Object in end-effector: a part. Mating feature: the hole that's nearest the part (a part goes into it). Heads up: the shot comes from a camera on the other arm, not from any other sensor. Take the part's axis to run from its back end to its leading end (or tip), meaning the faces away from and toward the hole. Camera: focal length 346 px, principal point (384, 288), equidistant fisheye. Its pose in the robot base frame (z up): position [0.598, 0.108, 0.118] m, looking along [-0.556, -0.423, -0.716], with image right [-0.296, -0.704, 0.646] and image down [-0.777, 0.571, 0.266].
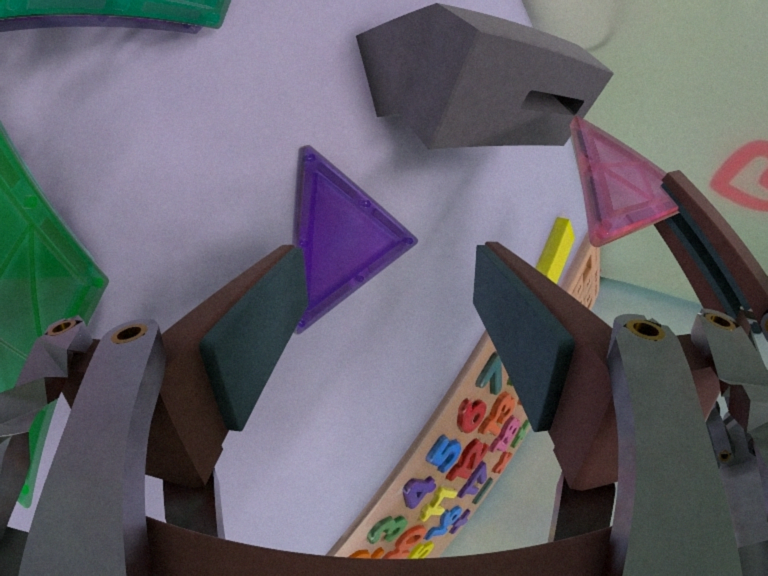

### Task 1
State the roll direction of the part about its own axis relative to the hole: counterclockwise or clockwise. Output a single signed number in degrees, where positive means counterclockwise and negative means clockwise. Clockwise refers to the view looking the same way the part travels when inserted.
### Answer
1
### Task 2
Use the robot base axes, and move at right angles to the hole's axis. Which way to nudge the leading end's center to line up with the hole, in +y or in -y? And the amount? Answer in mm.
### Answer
2 mm +y
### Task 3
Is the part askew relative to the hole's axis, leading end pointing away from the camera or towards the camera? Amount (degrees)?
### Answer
1° away
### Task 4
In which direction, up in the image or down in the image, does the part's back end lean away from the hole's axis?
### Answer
Up
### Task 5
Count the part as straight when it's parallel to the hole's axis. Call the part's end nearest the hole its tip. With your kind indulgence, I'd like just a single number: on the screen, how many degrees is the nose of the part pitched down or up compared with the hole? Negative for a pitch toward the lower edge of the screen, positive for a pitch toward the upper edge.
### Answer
-3°
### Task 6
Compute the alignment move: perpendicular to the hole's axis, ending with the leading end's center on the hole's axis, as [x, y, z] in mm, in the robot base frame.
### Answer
[1.0, 2.0, -0.2]
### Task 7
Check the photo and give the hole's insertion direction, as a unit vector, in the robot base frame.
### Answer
[0.57, -0.35, -0.75]
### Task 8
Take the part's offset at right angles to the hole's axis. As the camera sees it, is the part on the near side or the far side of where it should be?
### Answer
the far side
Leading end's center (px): (573, 120)
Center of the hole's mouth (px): (555, 104)
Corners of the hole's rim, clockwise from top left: (530, 89), (585, 100), (574, 115), (519, 109)
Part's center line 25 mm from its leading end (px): (615, 161)
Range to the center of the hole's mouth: 15.5 cm
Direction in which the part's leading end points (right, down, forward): [-0.42, -0.81, 0.42]
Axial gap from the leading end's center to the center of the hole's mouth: 10 mm
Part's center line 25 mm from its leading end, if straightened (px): (613, 164)
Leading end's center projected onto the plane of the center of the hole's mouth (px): (557, 105)
